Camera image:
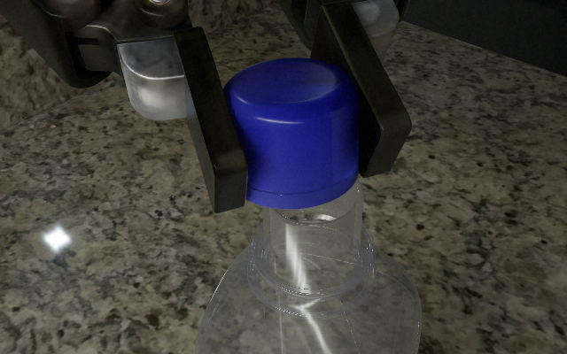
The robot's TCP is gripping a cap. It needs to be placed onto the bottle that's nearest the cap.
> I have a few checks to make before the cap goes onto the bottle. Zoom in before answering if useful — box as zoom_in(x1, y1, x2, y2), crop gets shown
zoom_in(170, 20, 460, 310)
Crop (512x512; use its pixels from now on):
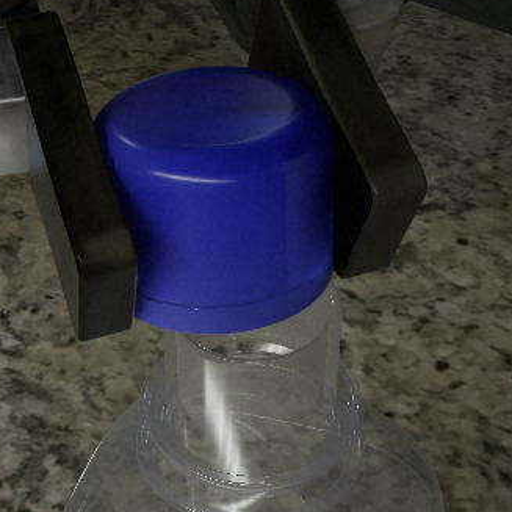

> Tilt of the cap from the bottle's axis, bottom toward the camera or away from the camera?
Toward

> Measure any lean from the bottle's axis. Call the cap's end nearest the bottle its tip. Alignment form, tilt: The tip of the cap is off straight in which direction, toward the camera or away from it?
The tip is off straight by 5° toward the camera.

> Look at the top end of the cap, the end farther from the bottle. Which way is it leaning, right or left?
Left

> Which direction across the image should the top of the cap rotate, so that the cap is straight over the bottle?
Right

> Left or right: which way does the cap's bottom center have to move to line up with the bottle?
Right

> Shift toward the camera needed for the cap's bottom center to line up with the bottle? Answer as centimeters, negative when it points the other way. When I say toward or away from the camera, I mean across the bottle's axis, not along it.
-0.14
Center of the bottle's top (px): [251, 305]
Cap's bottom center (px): [218, 266]
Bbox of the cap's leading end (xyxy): [103, 207, 333, 335]
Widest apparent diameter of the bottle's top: 178 px
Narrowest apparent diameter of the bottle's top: 116 px
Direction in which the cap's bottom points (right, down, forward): [0.06, 0.82, 0.56]
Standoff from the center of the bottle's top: 0.81 cm
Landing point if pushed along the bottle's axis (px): [218, 311]
